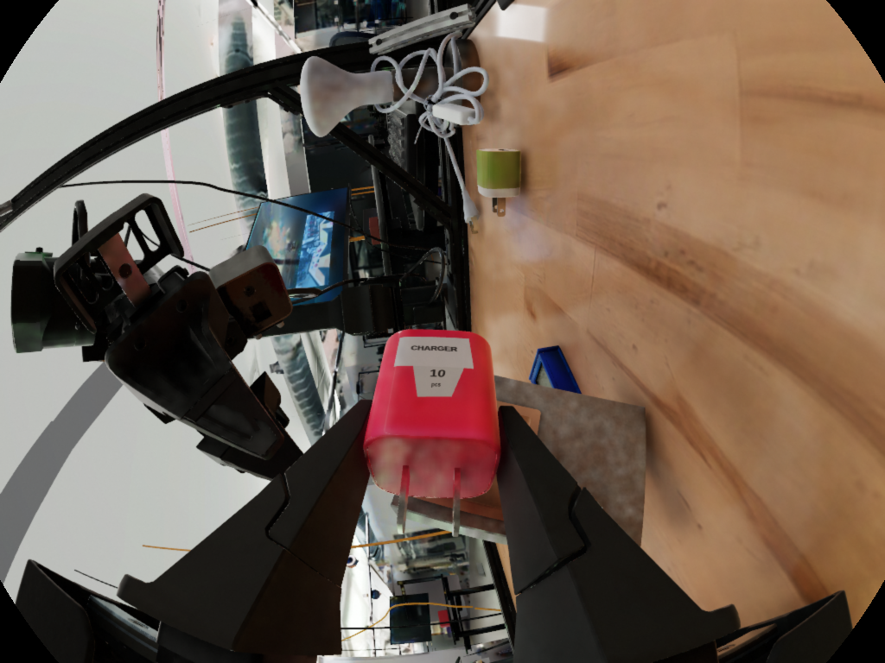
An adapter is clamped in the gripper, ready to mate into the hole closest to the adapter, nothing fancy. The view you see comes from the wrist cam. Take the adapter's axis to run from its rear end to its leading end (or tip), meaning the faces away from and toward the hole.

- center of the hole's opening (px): (478, 451)
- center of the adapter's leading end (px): (435, 445)
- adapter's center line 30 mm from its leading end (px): (435, 383)
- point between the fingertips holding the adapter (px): (436, 411)
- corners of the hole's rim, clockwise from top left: (449, 398), (531, 417), (512, 511), (419, 487)
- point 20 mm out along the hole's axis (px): (483, 429)
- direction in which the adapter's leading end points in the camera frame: [-0.01, 0.78, 0.62]
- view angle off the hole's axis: 22°
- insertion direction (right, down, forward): [0.01, 0.65, 0.76]
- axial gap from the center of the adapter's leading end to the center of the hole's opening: 16.7 mm
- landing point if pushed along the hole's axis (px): (436, 462)
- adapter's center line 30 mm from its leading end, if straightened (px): (432, 401)
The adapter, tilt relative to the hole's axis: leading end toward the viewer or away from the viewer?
toward
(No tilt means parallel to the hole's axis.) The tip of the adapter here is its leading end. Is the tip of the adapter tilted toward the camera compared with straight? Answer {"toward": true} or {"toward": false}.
{"toward": true}
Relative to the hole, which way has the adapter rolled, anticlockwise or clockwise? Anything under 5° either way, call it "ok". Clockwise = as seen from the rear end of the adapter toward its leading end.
anticlockwise
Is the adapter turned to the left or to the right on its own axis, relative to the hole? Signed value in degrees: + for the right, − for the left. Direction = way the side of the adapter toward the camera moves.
15
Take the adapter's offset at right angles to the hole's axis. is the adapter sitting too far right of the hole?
no
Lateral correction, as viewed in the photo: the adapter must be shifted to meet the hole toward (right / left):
Right
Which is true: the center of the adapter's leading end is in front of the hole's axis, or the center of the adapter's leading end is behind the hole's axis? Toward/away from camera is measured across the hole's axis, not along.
in front
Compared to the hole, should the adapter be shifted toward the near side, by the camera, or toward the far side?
Toward the far side, 5.8 mm.
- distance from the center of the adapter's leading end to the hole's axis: 16.2 mm
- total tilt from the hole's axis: 11°
